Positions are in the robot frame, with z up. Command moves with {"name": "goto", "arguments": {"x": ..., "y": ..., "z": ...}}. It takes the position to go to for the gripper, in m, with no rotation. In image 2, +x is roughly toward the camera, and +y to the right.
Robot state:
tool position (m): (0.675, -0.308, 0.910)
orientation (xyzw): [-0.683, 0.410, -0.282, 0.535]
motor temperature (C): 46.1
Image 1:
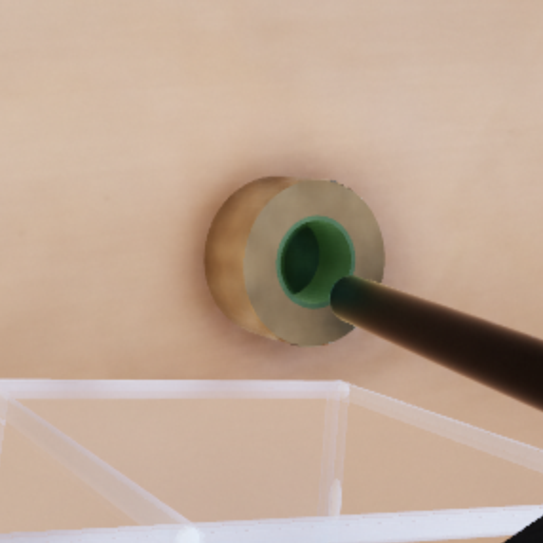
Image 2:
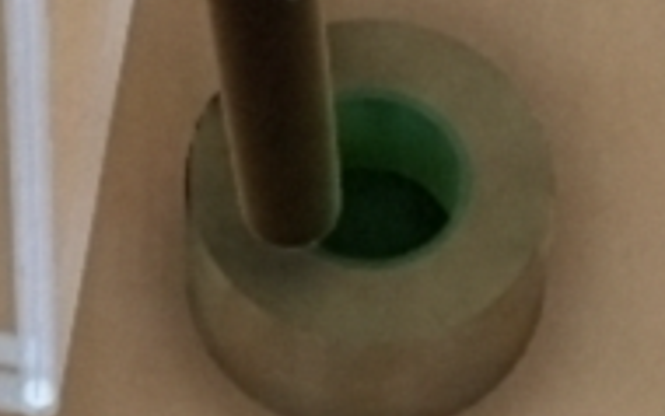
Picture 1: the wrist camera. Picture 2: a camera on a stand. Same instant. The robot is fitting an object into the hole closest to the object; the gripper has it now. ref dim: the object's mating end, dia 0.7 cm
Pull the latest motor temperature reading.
46.1 C
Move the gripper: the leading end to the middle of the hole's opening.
{"name": "goto", "arguments": {"x": 0.672, "y": -0.303, "z": 0.908}}
